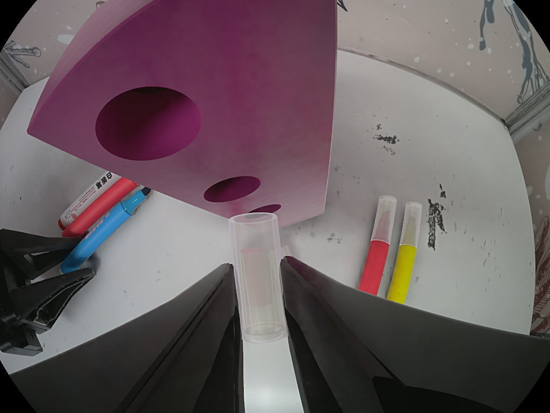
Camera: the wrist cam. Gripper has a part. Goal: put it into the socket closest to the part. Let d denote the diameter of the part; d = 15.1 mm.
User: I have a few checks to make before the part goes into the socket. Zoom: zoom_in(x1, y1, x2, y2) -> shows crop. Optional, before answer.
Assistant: zoom_in(160, 90, 390, 320)
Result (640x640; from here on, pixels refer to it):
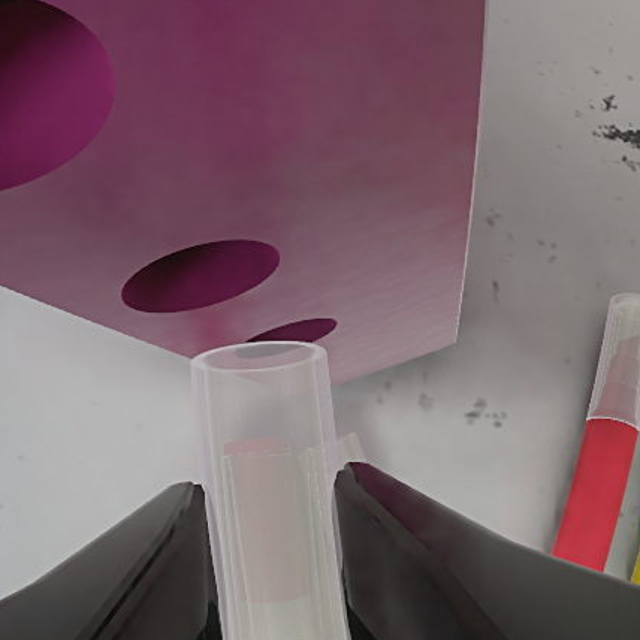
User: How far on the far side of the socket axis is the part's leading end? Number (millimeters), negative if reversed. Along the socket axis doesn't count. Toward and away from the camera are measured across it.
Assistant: 8.6
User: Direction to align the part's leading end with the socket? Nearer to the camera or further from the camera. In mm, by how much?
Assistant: nearer, 8.6 mm
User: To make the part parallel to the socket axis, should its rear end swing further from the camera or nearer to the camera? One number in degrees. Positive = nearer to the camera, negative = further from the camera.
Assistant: 1
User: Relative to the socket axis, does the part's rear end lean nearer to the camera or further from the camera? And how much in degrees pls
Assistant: further, 1°
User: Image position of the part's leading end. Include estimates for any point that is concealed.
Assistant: (258, 357)
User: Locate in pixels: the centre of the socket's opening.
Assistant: (201, 279)
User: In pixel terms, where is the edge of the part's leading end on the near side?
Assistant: (255, 341)
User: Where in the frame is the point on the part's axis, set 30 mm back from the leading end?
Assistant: (286, 628)
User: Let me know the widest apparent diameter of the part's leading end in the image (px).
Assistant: 136 px
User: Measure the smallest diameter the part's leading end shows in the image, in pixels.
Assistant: 29 px
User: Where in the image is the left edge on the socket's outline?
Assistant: (123, 302)
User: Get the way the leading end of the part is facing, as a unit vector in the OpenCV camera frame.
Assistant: [-0.11, -0.96, 0.26]
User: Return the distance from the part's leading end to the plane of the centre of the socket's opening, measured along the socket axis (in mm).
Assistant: 7.3 mm
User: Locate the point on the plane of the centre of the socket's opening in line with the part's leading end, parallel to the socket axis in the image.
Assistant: (240, 297)
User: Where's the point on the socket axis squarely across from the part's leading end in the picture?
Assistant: (219, 347)
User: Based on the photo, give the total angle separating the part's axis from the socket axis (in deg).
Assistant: 11°
